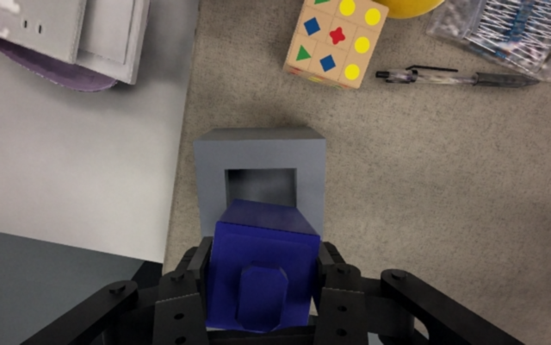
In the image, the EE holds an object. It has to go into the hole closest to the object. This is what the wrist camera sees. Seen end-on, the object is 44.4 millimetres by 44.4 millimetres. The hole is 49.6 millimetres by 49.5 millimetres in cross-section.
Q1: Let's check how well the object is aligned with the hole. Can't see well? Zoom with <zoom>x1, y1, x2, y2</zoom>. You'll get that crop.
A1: <zoom>120, 65, 400, 345</zoom>
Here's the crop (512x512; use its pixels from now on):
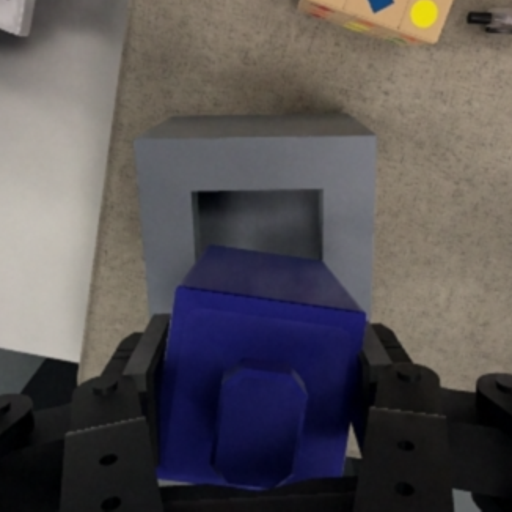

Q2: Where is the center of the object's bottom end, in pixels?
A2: [257, 310]

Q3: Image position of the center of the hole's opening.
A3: [258, 252]

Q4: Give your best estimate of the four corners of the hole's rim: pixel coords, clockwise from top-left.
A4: [190, 190], [323, 188], [322, 309], [197, 312]

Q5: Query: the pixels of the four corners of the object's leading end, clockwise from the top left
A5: [207, 243], [324, 260], [306, 376], [190, 360]

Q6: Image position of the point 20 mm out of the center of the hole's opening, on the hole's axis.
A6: [257, 273]

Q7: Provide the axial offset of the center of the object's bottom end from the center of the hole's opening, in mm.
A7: 9.5 mm

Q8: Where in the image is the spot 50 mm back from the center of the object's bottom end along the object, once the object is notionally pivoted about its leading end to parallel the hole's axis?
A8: [253, 394]

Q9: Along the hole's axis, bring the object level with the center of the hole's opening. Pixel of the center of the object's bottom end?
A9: [258, 299]

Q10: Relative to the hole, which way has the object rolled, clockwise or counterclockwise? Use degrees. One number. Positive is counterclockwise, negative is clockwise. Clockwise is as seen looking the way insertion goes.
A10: -10

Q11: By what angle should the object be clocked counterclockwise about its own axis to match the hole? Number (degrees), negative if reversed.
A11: +10

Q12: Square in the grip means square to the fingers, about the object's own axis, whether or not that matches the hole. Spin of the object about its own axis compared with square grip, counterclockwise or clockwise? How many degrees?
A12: clockwise, 10°

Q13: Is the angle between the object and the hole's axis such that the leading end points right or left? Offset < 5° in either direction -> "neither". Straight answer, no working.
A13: neither

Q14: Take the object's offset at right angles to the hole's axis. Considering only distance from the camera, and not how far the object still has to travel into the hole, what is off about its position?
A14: It is too far from the camera

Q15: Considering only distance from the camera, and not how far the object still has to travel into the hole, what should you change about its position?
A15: Move it closer to the camera

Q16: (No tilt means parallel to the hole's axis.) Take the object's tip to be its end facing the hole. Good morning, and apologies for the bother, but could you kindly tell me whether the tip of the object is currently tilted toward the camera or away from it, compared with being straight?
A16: Away
